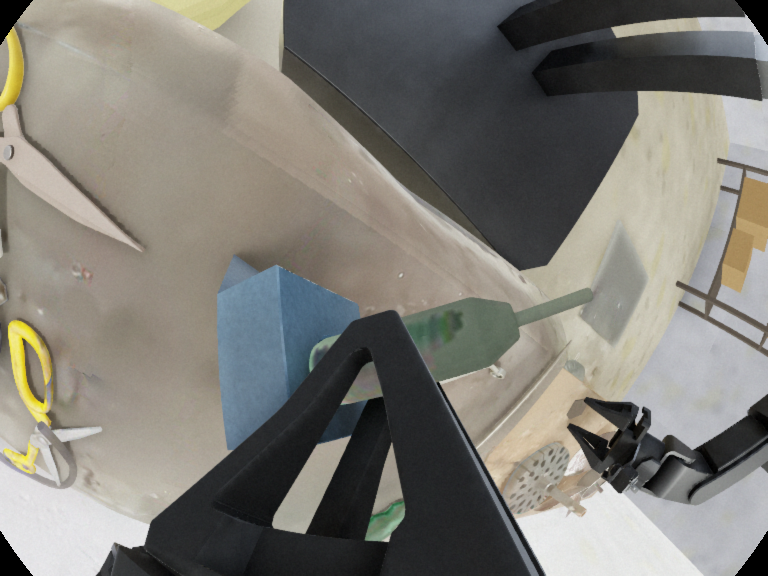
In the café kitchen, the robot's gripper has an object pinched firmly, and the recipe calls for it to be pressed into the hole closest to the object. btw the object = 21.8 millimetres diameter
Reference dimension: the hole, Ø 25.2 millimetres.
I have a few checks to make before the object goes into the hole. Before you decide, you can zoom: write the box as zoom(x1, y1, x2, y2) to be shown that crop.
zoom(150, 126, 600, 576)
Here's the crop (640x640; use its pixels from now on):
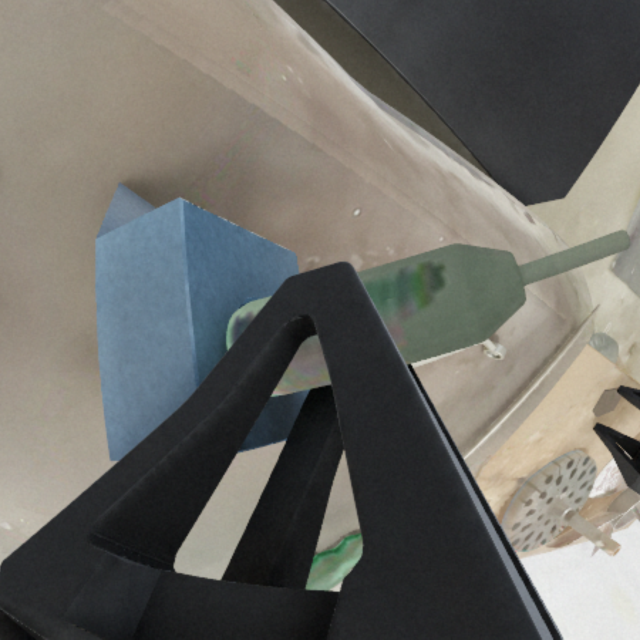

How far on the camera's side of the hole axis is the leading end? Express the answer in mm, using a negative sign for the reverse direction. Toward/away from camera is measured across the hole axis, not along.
+9.3

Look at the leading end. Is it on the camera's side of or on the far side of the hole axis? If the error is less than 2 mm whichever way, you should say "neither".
Camera's side

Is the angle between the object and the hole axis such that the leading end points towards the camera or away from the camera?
Towards

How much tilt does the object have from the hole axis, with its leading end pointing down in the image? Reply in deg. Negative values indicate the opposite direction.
0

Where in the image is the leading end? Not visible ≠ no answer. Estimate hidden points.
(251, 351)

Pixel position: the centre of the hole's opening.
(265, 346)

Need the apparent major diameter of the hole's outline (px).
102 px

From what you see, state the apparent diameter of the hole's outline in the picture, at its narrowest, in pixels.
54 px

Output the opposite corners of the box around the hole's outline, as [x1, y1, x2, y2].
[234, 296, 292, 396]

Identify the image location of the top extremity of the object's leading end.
(241, 307)

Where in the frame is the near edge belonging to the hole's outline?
(236, 352)

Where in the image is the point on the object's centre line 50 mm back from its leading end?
(472, 291)

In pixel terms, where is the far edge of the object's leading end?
(273, 346)

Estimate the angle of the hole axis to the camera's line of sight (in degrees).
59°

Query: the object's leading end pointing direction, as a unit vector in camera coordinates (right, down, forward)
[-0.90, 0.31, 0.30]

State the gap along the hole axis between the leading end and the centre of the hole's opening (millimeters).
1.7 mm

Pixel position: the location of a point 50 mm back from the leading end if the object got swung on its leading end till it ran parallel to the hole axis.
(472, 292)

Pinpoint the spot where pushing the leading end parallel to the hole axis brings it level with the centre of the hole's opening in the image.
(245, 353)
